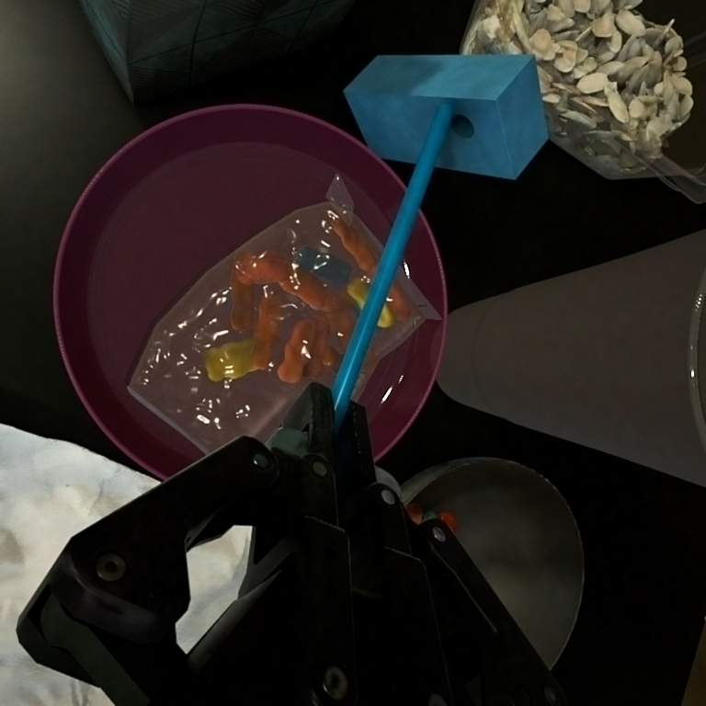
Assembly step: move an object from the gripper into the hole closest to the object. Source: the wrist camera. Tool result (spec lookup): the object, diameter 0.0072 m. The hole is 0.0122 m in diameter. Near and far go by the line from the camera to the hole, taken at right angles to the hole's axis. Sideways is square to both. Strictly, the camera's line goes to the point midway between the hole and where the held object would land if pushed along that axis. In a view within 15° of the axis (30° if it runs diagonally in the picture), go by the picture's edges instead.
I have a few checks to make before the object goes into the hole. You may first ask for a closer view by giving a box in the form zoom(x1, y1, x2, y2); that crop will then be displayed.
zoom(370, 60, 500, 190)
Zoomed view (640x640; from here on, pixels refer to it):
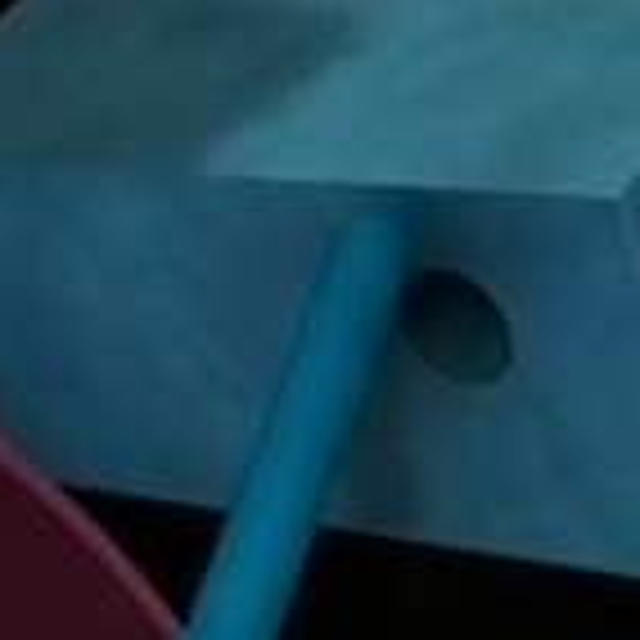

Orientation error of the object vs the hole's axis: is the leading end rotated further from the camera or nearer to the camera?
Further

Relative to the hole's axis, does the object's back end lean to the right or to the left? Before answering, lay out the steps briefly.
Leading end at (375, 239)
30 mm back along its center line: (275, 512)
If it were straight, that would be at (171, 468)
The difference has a component of 107.5 px to the right
At about 12.12 px/mm, that's 107.5 / 12.12 = 8.9 mm
Its back end leans asin(8.9 / 30) = 17° that way, so its leading end points to the left
Answer: Right

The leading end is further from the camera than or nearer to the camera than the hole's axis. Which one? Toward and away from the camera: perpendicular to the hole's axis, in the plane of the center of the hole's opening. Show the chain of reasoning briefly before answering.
Leading end at (375, 239), hole at (455, 327)
Gap along the axis ≈ 3.1 mm
Pushed straight in, it lands at (395, 217)
Its miss has a component of 36.0 px nearer to the camera
Scale that way ≈ 7.79 px/mm
Offset = 36.0 / 7.79 = 4.6 mm
Answer: Nearer

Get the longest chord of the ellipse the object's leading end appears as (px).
83 px

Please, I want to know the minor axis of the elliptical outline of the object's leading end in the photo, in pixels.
63 px

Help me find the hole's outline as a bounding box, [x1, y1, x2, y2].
[397, 267, 513, 386]

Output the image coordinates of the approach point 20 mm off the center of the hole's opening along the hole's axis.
(325, 475)

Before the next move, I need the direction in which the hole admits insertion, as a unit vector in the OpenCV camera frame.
[0.61, -0.75, 0.25]

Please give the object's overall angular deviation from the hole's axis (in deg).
19 degrees
